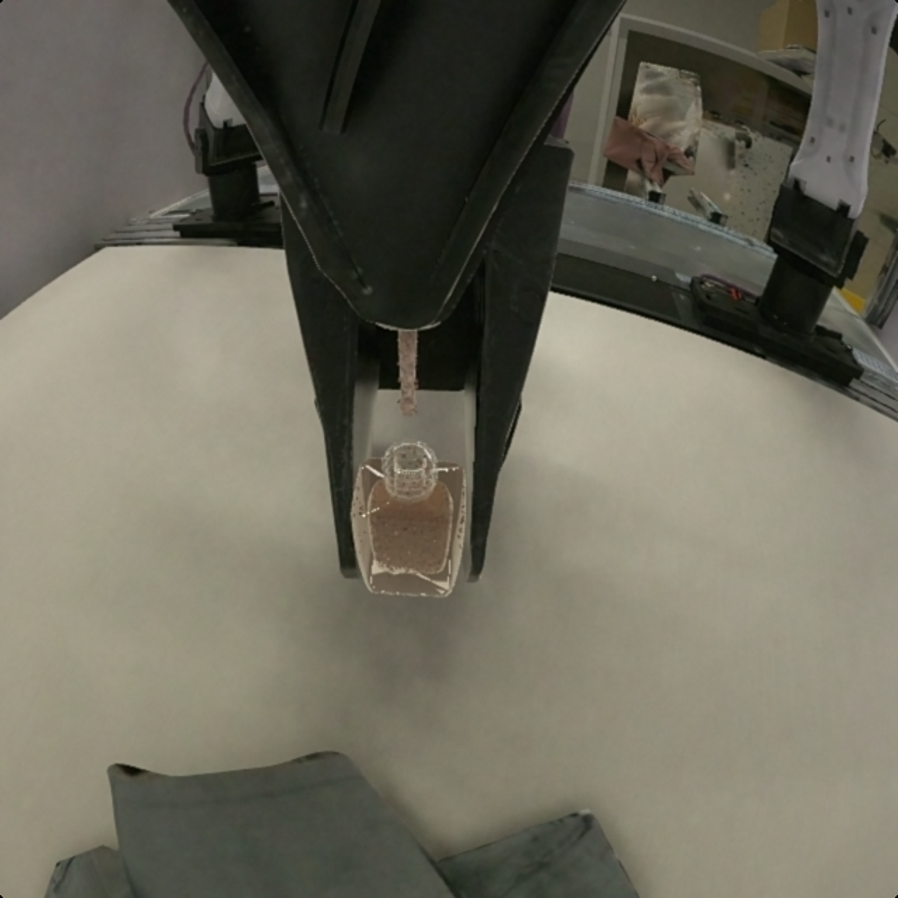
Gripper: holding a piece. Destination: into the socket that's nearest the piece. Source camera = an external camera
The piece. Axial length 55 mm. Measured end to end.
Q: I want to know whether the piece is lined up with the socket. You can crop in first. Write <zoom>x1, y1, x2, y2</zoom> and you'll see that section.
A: <zoom>320, 270, 520, 470</zoom>
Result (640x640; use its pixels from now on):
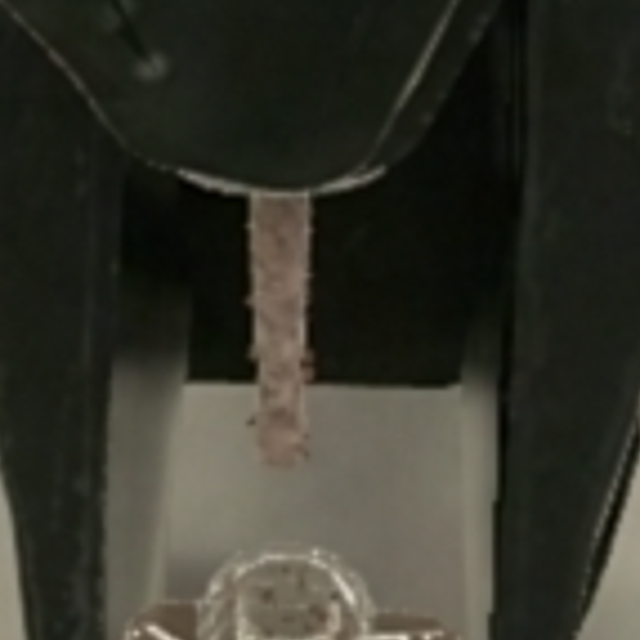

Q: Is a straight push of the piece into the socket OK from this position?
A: No. Swing the piece's rear end 3.5° toward the viewer, pivoting on its bottom. Shift the piece 12 mm toward the viewer. Then push it straight in.

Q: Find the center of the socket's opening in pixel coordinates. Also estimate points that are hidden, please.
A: [287, 596]

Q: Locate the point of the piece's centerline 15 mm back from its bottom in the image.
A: [284, 281]

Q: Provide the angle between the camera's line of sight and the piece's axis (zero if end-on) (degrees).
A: 51.0

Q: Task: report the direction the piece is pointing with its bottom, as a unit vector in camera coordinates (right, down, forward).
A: [-0.06, 0.72, 0.69]

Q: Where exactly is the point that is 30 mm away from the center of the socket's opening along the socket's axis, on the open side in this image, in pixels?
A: [282, 201]

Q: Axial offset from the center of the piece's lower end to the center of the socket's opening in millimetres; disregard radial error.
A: 1 mm

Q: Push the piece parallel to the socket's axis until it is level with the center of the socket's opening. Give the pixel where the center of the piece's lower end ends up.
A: [284, 472]
